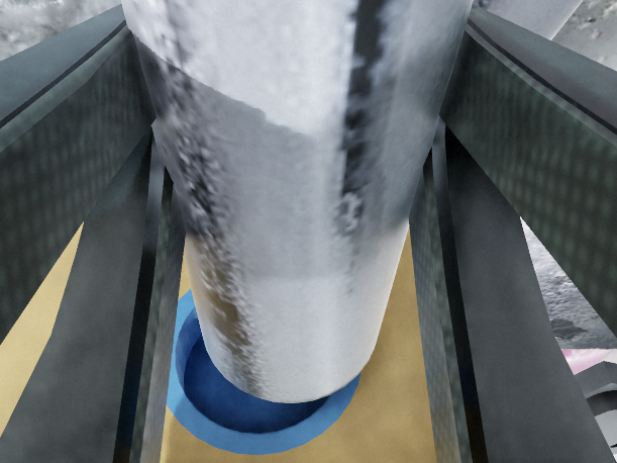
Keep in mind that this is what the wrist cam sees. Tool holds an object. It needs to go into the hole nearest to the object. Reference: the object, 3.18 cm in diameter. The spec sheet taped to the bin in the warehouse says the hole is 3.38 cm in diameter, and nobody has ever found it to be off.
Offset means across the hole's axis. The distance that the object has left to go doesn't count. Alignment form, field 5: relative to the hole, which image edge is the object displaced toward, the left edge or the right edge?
Right edge
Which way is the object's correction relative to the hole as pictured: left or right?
Left
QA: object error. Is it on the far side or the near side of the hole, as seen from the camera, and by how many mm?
Near side, 1 mm
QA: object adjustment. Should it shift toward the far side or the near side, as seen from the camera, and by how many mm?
Far side, 1 mm
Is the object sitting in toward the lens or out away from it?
in
